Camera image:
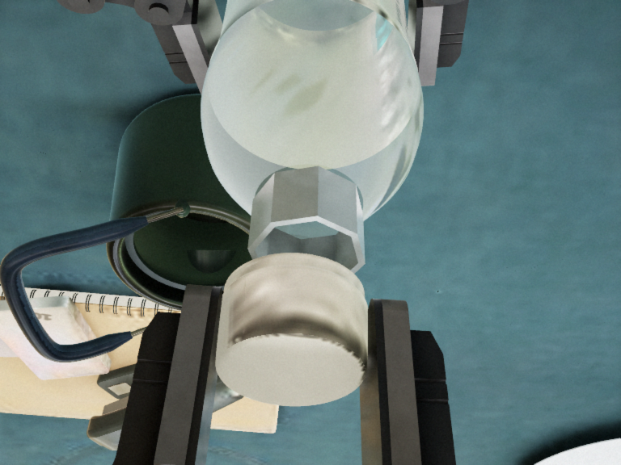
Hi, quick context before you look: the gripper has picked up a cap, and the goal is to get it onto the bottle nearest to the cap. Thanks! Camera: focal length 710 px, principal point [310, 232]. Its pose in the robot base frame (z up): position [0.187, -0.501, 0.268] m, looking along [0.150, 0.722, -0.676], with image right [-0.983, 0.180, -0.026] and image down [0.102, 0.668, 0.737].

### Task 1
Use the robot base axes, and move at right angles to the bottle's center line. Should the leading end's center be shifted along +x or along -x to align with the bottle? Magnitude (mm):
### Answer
-x, 3.1 mm
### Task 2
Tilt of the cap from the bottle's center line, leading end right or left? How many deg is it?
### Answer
Left, 0.5 degrees
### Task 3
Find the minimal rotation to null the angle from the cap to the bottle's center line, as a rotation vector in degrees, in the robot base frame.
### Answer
[3, 0, 0]
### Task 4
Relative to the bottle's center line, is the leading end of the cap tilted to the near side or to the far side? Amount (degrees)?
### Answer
Near side, 2.6 degrees
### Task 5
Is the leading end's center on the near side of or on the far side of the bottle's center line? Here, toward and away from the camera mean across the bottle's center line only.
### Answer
Far side
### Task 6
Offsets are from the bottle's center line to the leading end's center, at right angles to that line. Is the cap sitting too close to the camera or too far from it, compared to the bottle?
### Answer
Too far
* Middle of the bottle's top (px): [306, 256]
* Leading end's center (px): [294, 295]
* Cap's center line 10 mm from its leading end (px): [292, 335]
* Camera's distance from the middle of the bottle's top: 15.4 cm
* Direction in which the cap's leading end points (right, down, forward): [0.02, -0.77, 0.64]
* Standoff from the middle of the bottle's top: 7.5 mm
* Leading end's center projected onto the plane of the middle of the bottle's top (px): [295, 267]
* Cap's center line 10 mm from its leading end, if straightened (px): [292, 334]
